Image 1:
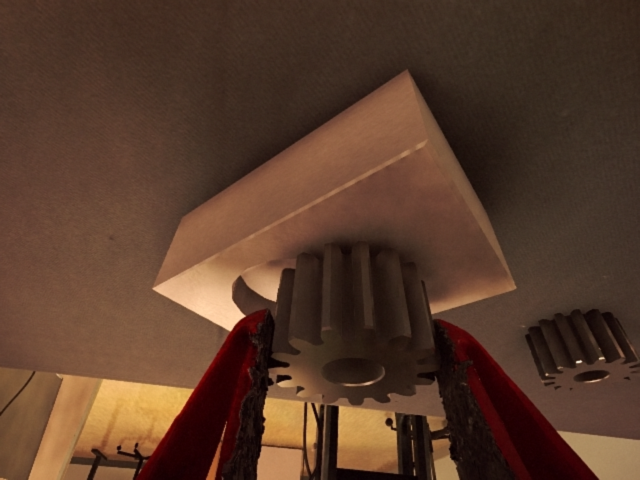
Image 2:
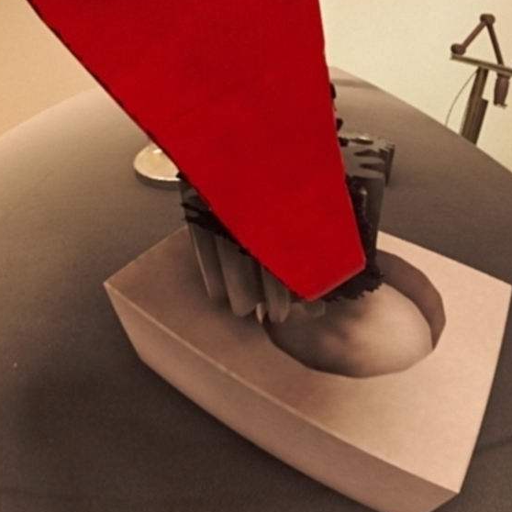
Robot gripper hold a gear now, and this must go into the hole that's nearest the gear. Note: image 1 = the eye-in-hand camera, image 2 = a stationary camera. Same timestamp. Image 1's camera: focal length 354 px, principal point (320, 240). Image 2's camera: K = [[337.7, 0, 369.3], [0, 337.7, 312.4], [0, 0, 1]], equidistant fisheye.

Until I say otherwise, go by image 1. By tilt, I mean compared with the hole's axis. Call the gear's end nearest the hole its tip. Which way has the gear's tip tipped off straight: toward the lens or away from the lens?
Away from the lens, by 3°.
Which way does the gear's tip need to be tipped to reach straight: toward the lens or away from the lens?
Toward the lens, by 3°.
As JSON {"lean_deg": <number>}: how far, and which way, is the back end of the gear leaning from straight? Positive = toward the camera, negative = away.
{"lean_deg": 3}
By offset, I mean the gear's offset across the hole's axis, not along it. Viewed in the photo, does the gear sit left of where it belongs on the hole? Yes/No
No
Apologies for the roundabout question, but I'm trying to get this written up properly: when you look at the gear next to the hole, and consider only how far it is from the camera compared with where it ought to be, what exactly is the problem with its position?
It's too close to the camera
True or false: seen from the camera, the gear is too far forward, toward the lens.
True
